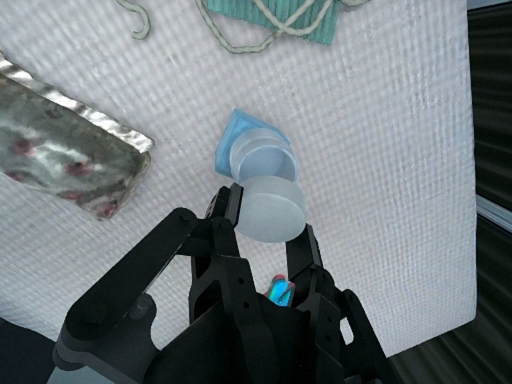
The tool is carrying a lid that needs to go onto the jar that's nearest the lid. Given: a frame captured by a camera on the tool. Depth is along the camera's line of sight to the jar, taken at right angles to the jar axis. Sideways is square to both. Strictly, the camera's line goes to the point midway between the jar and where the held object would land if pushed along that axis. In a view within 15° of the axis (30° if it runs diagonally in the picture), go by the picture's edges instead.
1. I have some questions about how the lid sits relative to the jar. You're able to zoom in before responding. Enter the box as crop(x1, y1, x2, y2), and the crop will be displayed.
crop(170, 110, 330, 270)
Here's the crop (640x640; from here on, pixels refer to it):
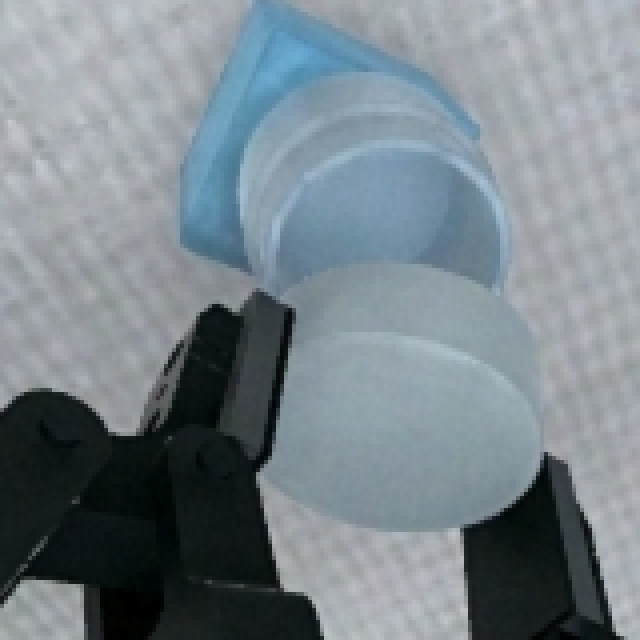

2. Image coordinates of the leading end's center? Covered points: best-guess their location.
[398, 367]

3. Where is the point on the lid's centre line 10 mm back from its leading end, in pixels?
[392, 409]

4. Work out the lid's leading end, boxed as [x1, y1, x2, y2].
[260, 258, 543, 455]

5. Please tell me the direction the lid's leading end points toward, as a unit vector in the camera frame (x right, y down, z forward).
[0.15, -0.69, 0.71]

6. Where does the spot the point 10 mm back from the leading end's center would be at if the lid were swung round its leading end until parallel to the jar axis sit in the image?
[410, 396]

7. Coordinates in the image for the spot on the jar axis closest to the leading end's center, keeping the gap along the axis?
[400, 285]

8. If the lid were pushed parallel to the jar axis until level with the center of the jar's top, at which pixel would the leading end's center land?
[388, 341]

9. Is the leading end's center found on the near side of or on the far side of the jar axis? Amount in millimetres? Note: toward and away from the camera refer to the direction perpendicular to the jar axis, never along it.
14.8 mm to the far side

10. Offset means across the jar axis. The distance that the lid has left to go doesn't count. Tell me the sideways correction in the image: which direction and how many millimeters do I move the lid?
Right, 5.8 mm

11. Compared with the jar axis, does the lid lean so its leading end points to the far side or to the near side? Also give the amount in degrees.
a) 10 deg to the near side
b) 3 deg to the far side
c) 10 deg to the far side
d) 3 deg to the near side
a
